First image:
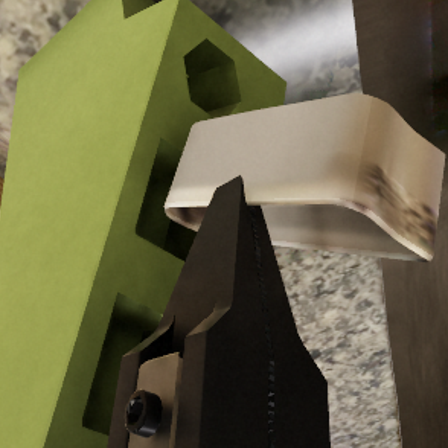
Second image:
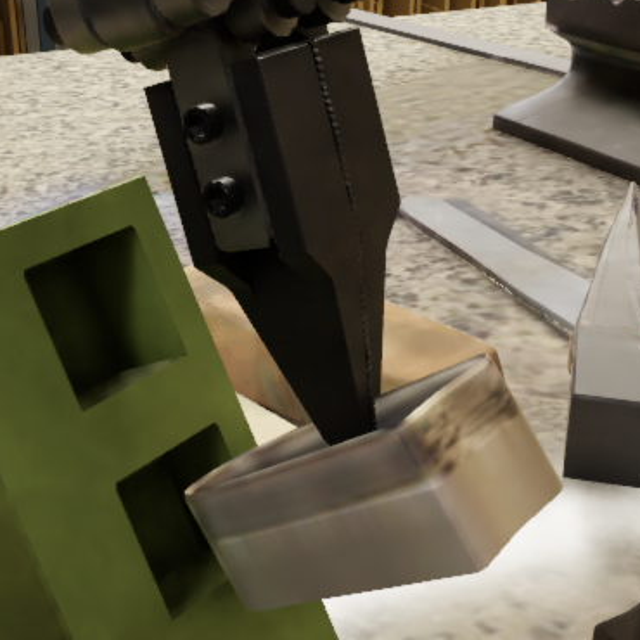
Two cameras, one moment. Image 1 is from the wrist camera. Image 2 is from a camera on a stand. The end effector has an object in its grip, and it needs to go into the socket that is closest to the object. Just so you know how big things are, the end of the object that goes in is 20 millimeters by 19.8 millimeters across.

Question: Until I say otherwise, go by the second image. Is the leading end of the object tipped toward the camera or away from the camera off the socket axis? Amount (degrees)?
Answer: Away, 3 degrees

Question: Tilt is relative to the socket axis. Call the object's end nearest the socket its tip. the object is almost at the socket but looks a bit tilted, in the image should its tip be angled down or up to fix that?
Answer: its tip should be angled up.

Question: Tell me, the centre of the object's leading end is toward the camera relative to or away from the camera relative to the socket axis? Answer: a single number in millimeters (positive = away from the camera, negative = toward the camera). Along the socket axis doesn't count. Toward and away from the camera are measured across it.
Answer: 4.2

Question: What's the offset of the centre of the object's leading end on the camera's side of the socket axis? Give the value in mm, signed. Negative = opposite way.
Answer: -4.2
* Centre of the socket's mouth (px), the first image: (184, 205)
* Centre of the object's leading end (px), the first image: (188, 181)
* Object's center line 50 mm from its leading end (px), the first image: (373, 177)
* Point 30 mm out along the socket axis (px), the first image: (286, 187)
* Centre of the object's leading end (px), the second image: (227, 533)
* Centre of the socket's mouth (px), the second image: (195, 517)
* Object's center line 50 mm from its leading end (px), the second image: (459, 460)
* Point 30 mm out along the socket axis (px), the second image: (328, 506)
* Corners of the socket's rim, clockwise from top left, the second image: (113, 484), (216, 421), (269, 547), (172, 621)
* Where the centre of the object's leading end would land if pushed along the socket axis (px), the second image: (216, 534)
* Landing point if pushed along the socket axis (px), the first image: (180, 182)

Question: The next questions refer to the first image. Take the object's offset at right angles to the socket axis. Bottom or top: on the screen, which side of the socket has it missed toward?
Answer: top
